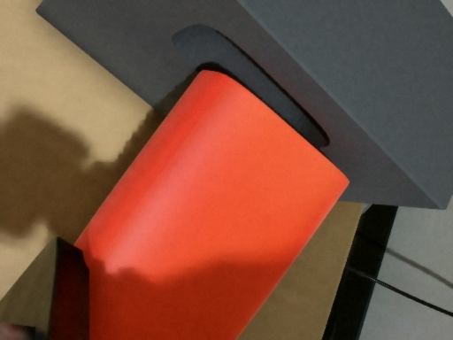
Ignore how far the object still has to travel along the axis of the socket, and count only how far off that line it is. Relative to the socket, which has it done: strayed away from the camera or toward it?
toward

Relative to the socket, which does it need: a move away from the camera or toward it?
away

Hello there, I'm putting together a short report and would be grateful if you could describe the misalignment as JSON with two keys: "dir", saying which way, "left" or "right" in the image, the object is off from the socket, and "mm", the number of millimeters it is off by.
{"dir": "right", "mm": 8.8}

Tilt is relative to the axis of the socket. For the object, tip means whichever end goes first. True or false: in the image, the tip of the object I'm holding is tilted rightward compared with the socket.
True

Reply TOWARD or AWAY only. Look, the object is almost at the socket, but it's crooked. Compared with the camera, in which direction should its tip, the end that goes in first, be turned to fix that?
AWAY

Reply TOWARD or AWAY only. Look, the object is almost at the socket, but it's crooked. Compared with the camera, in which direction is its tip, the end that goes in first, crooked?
TOWARD
